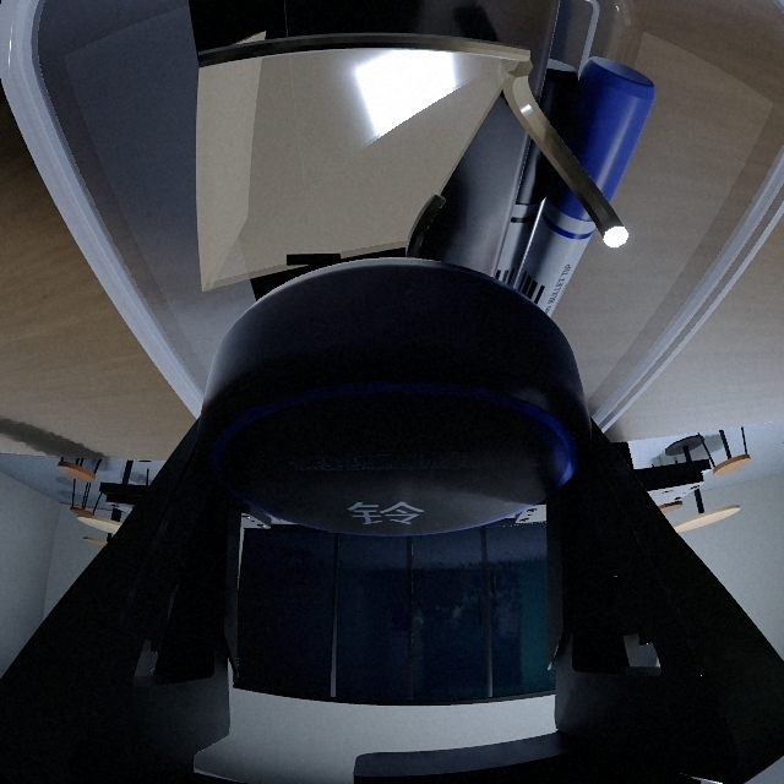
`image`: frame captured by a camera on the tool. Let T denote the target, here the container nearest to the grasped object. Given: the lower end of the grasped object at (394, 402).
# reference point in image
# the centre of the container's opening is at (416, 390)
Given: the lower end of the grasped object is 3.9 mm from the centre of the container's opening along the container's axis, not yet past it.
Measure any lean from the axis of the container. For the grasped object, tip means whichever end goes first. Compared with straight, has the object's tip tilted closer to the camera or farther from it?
Farther from the camera.
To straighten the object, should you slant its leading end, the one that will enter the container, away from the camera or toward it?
toward
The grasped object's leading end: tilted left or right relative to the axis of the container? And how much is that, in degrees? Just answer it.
1 degree left
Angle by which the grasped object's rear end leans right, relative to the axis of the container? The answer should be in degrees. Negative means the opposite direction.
1
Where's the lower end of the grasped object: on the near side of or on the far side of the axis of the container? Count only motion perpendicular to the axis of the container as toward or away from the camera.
Near side
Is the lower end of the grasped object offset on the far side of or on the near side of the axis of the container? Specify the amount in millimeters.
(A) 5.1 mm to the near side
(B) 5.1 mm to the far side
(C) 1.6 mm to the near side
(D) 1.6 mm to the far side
C
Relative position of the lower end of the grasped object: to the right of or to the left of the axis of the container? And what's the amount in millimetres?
5.1 mm left
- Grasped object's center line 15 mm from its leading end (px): (394, 463)
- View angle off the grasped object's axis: 58 degrees
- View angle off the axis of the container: 59 degrees
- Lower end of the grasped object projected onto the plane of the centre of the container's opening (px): (394, 387)
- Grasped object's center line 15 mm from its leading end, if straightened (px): (394, 465)
